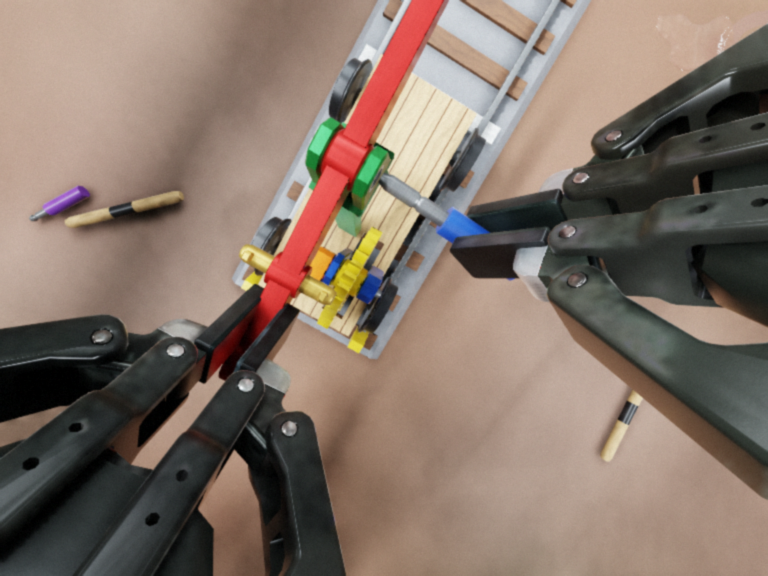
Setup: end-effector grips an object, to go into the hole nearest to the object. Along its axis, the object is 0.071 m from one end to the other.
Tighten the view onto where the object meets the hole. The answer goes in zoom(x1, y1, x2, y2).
zoom(330, 130, 440, 240)
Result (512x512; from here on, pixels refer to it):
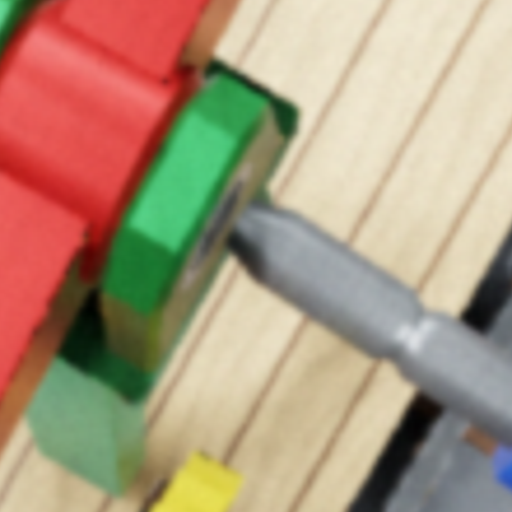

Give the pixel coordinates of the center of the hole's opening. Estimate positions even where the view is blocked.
[215, 225]

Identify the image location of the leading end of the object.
[236, 220]

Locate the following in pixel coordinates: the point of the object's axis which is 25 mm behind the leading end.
[472, 378]

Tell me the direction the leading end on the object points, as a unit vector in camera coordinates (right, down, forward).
[-0.84, -0.51, -0.18]

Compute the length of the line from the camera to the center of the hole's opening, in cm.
14.2 cm

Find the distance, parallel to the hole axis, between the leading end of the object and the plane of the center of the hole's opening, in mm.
1.2 mm

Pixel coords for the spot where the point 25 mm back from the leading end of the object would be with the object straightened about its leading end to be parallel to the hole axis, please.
[483, 367]

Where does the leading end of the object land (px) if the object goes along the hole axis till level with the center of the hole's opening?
[224, 213]

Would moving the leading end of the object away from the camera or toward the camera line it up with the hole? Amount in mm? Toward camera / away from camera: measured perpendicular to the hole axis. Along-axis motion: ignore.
Hard to tell from this view: probably between 6.0 mm toward and 11.0 mm away. A closer look or another angle would help.

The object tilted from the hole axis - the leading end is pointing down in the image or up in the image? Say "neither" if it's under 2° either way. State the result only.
Up

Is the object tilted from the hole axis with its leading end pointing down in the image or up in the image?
Up

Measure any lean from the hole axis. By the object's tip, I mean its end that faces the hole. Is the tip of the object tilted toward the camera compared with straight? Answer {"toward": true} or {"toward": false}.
{"toward": true}

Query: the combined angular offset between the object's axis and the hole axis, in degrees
6°
